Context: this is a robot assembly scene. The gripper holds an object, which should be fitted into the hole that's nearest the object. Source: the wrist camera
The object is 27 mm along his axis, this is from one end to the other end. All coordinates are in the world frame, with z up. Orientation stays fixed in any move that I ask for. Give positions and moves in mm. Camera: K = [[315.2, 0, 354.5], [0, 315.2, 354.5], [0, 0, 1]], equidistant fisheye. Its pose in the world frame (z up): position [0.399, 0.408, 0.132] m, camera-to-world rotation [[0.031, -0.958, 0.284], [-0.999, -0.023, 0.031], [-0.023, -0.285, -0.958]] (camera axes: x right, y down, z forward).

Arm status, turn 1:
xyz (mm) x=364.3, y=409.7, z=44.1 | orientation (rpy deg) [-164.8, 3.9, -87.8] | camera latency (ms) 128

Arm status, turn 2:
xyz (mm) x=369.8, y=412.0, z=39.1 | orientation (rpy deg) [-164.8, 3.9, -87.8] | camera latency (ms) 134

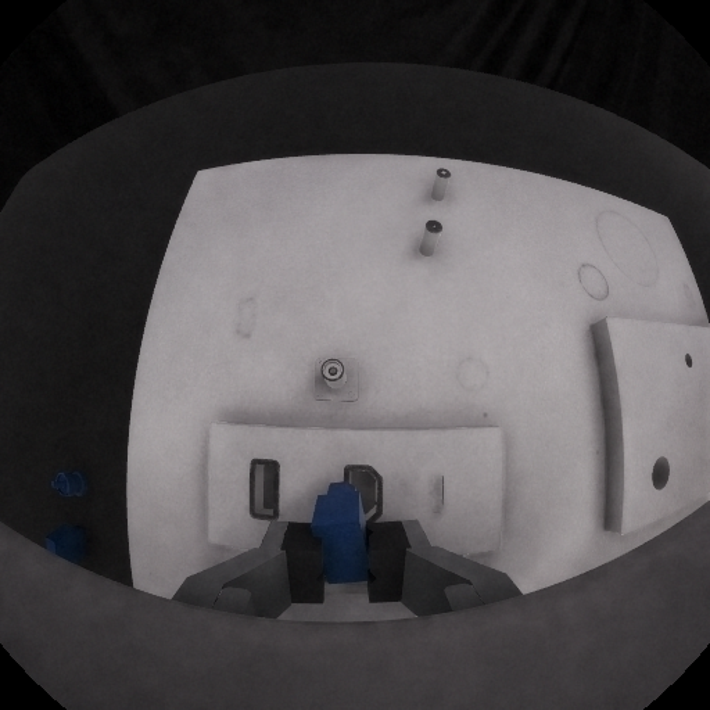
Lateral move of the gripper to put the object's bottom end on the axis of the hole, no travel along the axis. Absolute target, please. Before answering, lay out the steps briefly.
Now at x=369.8, y=412.0, z=39.1
Move by x=1.2, y=-5.3, z=0.0
x: 369.8 + 1.2 = 371.0
y: 412.0 - 5.3 = 406.7
z: 39.1 + 0.0 = 39.1
Answer: x=371.0, y=406.7, z=39.1
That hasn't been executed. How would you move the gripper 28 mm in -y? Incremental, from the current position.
x=0.0, y=-28.0, z=0.0
